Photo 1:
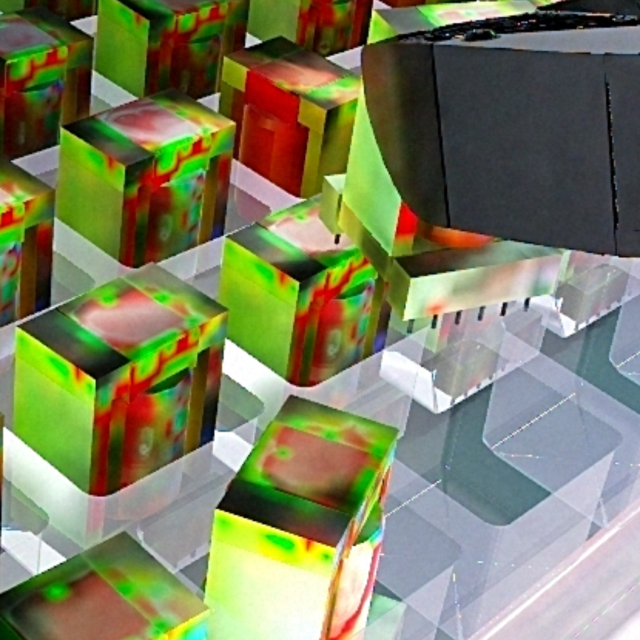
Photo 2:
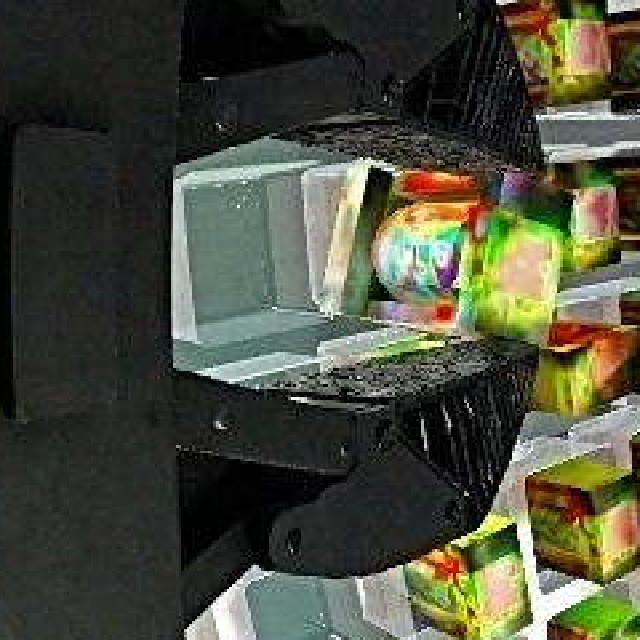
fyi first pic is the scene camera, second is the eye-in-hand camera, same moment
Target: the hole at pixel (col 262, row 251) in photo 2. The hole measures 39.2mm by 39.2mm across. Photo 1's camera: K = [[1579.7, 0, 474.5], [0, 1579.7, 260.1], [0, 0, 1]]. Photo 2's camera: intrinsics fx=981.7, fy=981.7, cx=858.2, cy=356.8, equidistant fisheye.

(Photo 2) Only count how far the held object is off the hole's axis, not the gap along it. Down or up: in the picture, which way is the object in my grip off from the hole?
down
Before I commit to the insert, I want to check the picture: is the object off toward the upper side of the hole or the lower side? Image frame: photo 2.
It's off toward the lower side in the picture.
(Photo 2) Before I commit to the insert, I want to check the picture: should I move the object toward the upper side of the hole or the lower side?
Move it toward the upper side in the picture.
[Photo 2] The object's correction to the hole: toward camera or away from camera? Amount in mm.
Toward camera, 22.1 mm.
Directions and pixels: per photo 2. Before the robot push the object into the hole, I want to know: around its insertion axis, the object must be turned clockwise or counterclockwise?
Counterclockwise
